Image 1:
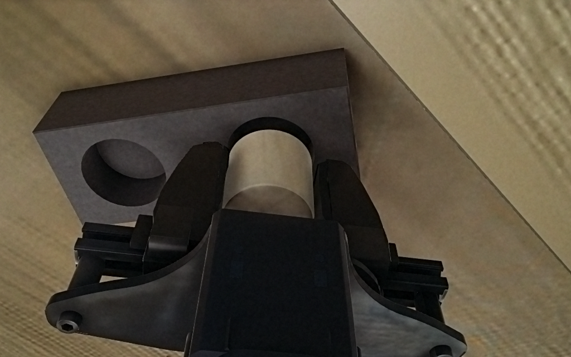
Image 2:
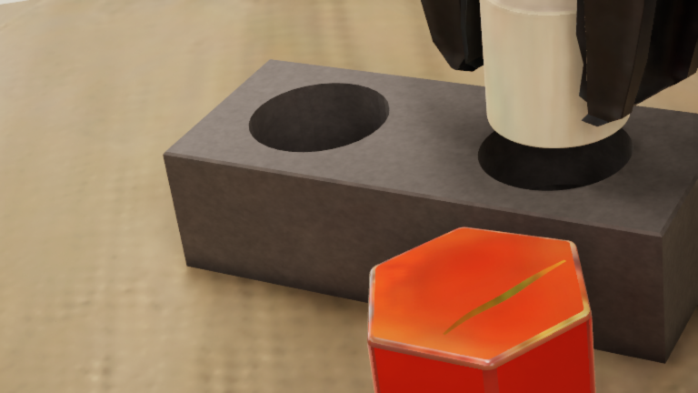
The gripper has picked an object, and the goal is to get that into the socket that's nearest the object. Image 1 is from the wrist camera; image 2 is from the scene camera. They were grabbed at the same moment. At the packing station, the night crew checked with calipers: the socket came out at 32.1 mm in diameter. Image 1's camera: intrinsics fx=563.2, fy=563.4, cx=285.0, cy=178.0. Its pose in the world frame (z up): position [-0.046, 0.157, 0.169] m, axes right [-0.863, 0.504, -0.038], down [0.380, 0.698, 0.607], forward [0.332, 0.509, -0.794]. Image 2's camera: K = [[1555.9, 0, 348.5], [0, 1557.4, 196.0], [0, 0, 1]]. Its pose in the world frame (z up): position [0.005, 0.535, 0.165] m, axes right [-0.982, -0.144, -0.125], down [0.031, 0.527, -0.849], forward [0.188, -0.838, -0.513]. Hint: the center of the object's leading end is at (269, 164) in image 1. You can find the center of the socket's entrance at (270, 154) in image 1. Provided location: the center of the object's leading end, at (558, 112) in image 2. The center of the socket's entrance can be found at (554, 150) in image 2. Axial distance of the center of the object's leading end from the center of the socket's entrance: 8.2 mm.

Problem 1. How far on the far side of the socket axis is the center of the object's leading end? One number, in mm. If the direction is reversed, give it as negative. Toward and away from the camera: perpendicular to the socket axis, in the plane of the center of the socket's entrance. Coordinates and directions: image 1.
-2
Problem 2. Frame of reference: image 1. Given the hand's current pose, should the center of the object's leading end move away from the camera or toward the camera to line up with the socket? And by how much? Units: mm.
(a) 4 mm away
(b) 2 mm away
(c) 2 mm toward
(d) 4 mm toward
b
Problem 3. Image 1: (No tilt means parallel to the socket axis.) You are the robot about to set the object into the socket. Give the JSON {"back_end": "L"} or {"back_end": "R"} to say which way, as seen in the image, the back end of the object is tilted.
{"back_end": "R"}
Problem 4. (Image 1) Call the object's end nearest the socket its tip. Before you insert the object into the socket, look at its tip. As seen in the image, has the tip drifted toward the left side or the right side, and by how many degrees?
The left side, 2 degrees
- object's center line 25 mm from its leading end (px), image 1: (267, 211)
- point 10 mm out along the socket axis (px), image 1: (268, 171)
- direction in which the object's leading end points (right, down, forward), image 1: [0.01, -0.61, 0.79]
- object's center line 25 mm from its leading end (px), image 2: (554, 2)
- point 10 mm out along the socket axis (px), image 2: (552, 108)
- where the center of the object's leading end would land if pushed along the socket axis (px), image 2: (560, 147)
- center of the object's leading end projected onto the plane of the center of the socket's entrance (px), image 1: (271, 151)
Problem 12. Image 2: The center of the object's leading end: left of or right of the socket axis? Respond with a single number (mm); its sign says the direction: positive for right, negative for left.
+1
